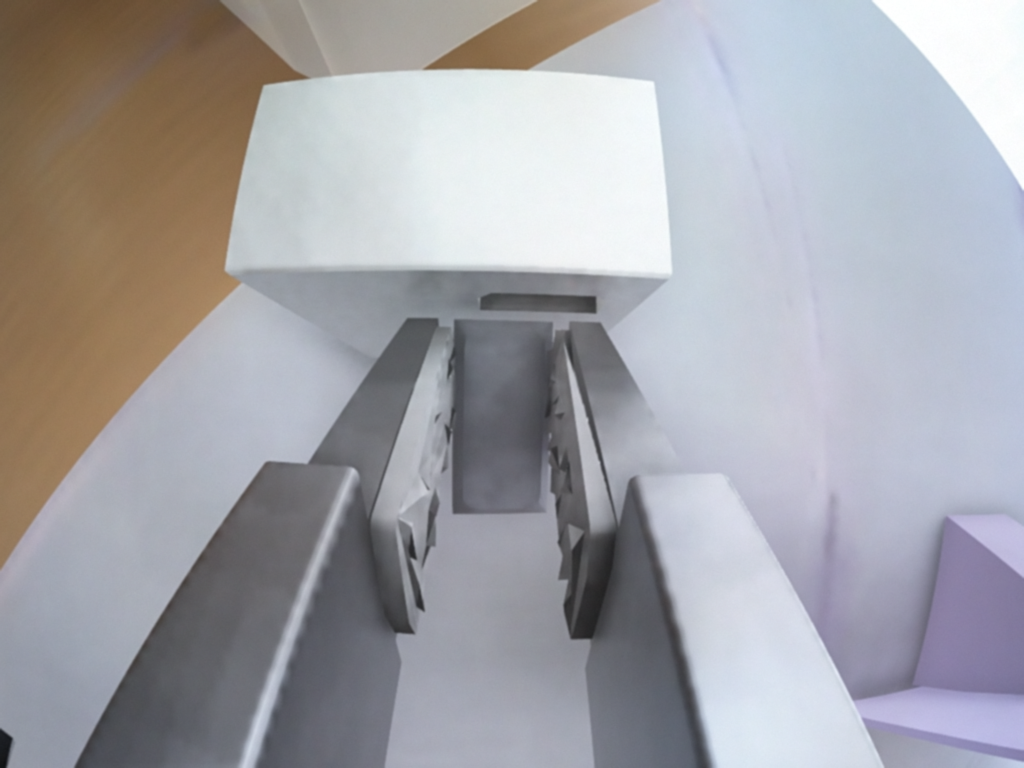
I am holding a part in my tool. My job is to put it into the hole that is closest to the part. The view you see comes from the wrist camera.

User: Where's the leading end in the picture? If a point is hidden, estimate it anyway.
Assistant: (503, 320)

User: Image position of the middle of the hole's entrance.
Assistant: (541, 303)

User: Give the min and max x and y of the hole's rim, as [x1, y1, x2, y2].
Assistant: [478, 293, 606, 313]

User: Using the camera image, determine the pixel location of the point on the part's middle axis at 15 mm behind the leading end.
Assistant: (500, 423)

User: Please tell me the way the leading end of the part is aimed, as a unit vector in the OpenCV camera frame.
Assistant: [0.02, -1.00, -0.08]

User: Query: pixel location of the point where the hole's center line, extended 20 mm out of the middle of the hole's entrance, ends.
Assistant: (539, 447)

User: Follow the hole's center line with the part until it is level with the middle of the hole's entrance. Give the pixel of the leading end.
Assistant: (503, 306)

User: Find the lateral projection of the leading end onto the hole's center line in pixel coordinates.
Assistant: (541, 318)

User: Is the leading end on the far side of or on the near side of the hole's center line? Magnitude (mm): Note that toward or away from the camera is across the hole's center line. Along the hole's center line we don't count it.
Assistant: 2 mm to the far side

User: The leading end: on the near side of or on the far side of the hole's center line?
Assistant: far side

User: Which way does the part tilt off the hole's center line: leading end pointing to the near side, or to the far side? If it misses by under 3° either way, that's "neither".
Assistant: near side

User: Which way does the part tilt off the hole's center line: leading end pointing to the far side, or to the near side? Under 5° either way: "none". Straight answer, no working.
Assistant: near side

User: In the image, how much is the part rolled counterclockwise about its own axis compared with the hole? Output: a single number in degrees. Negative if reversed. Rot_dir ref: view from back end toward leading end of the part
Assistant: -6

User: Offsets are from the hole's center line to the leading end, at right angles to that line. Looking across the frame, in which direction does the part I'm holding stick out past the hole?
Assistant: To the left.

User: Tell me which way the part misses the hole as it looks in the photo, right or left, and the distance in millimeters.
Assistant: Left, 5 millimeters

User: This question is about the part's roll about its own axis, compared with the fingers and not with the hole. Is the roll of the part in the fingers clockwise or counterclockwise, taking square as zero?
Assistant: clockwise

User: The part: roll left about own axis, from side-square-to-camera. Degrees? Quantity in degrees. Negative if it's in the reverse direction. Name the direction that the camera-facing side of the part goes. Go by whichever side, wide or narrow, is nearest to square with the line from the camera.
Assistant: -7
